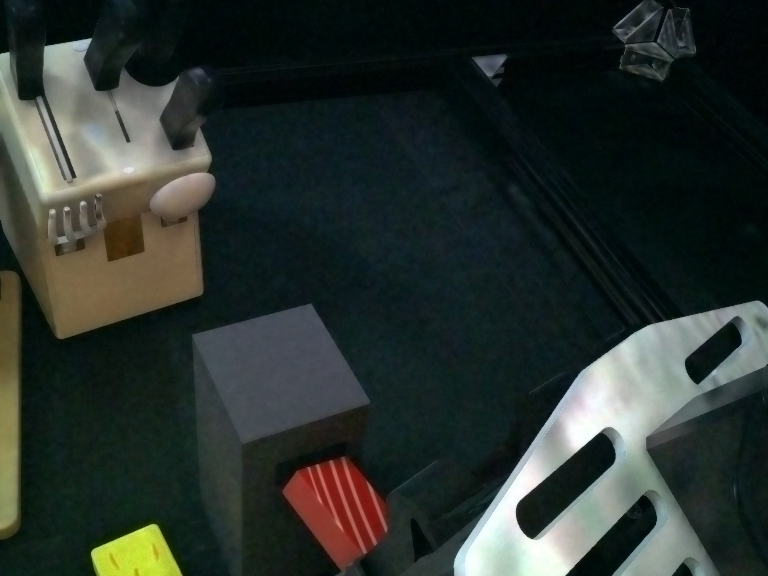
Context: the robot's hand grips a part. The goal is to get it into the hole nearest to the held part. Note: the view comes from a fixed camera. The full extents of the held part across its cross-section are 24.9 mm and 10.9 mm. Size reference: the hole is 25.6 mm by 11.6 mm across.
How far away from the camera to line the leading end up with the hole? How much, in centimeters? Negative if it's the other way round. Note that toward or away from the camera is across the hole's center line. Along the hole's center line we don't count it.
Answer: 0.02
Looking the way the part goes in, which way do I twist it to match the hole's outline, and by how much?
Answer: Counterclockwise, 27°
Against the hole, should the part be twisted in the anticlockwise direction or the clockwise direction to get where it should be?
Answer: anticlockwise
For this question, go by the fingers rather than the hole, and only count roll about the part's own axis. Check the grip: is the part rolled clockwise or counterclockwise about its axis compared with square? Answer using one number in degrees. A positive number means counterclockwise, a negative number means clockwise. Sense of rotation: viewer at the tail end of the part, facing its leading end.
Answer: -13
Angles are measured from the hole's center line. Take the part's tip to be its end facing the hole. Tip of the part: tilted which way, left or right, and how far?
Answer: 10° to the left
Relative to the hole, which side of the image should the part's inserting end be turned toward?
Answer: Right
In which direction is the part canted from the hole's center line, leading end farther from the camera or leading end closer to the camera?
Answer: closer
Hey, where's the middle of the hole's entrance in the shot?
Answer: (311, 463)
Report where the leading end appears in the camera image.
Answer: (314, 472)
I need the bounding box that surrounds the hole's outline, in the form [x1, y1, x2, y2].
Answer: [274, 440, 347, 485]
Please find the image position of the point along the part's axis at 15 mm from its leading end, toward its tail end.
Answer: (341, 507)
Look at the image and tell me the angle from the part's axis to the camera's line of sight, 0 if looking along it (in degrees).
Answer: 70
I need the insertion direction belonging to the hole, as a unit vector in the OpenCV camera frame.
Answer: [-0.45, -0.64, 0.62]
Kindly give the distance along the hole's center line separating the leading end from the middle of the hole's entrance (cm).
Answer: 0.38
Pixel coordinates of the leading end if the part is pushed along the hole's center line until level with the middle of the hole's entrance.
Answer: (309, 463)
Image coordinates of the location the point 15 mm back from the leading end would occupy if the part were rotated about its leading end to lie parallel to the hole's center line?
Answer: (333, 509)
